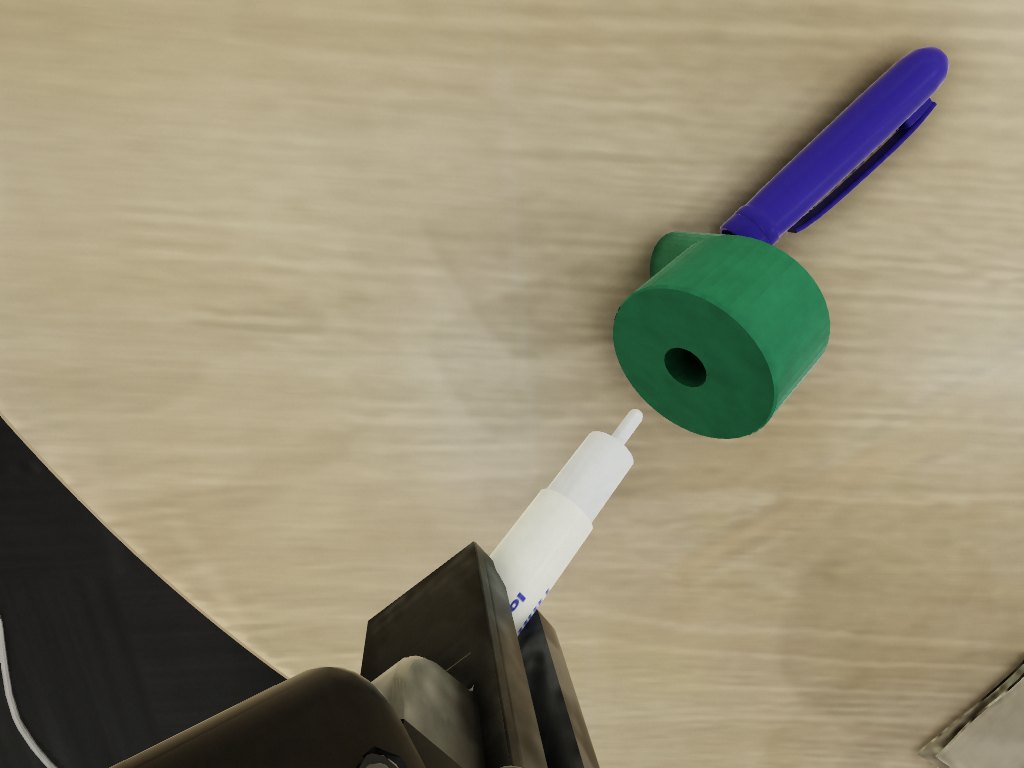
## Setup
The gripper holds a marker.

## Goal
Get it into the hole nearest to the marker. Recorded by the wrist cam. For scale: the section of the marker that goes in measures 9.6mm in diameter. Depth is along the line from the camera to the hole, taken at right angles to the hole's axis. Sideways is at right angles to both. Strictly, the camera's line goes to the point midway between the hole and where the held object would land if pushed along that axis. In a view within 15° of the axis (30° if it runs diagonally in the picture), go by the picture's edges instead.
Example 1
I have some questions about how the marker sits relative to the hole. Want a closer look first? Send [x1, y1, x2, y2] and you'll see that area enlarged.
[510, 320, 790, 600]
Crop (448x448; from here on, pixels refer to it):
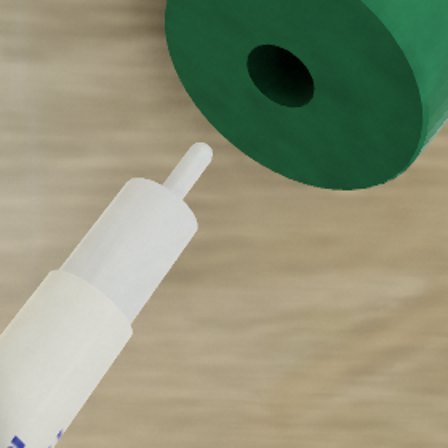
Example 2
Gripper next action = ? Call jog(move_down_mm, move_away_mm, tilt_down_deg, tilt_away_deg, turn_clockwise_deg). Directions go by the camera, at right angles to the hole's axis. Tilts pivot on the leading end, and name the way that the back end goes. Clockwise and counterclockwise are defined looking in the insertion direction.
jog(0.2, 4.1, -8, -1, 0)
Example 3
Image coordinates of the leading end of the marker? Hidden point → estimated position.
[206, 145]
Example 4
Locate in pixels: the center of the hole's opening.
[279, 76]
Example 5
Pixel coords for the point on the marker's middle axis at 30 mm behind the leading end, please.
[62, 340]
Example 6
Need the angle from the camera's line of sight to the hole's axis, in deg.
50.0°
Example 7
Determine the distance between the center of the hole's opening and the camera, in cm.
12.0 cm
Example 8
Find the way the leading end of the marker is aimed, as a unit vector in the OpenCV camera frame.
[0.61, -0.66, 0.43]
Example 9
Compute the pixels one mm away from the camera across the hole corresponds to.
4.9
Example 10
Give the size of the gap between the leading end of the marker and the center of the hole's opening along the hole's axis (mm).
18.9 mm
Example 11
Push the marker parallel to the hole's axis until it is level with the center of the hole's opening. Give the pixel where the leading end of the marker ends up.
[293, 60]
